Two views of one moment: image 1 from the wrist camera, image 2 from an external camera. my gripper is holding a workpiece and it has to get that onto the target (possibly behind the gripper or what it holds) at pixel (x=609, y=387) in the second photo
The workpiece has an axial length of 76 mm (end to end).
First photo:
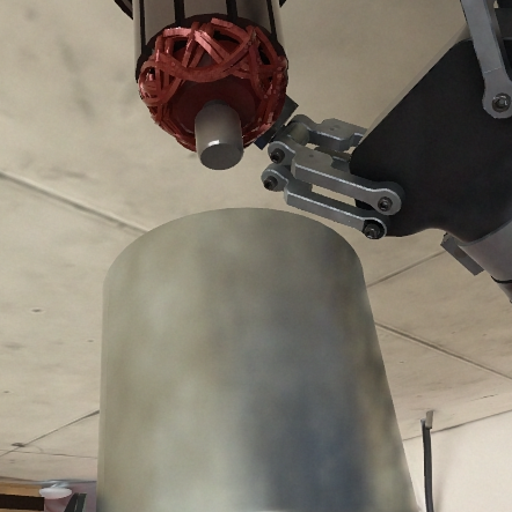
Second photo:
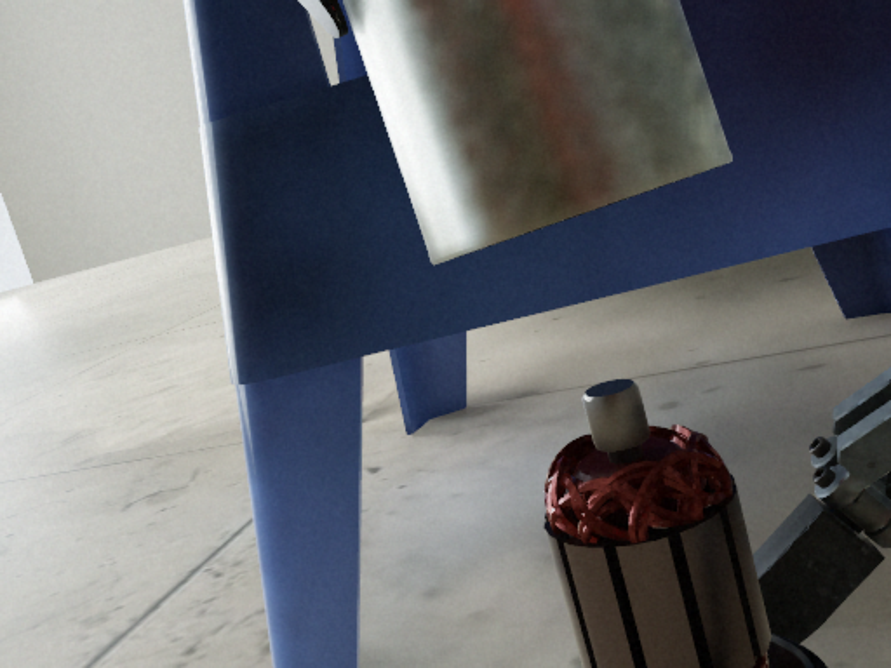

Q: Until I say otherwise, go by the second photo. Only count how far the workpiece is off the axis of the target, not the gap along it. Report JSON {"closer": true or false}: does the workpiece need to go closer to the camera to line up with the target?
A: {"closer": false}

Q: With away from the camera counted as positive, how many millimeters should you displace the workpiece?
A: 4.3 mm

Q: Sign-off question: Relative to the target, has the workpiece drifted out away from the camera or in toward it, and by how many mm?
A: In toward the camera, 4.3 mm

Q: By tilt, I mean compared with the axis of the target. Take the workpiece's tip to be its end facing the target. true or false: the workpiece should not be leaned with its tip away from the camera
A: false

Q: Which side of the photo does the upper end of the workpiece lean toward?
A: The left.

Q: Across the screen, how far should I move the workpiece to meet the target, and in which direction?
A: 2.7 mm to the left
